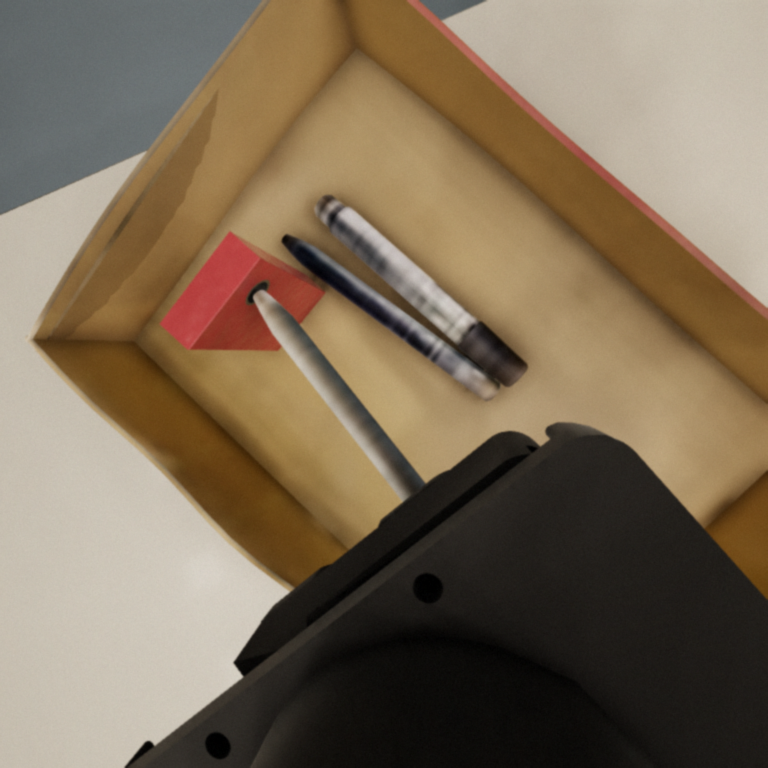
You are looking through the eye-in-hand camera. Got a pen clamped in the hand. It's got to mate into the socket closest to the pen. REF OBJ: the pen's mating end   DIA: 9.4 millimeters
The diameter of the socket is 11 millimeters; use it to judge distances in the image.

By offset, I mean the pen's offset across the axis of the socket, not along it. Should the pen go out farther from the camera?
Yes
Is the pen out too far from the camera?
No
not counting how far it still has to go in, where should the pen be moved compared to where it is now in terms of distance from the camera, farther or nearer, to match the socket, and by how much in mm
farther, 3.6 mm
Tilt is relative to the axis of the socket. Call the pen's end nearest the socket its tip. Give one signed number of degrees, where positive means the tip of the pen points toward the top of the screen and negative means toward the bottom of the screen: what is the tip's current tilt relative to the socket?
9
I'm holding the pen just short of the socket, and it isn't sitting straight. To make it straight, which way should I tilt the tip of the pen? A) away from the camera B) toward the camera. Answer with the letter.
B
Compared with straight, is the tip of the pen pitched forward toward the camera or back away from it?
The tip is pitched back away from the camera.
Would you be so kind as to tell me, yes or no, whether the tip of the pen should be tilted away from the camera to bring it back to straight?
No
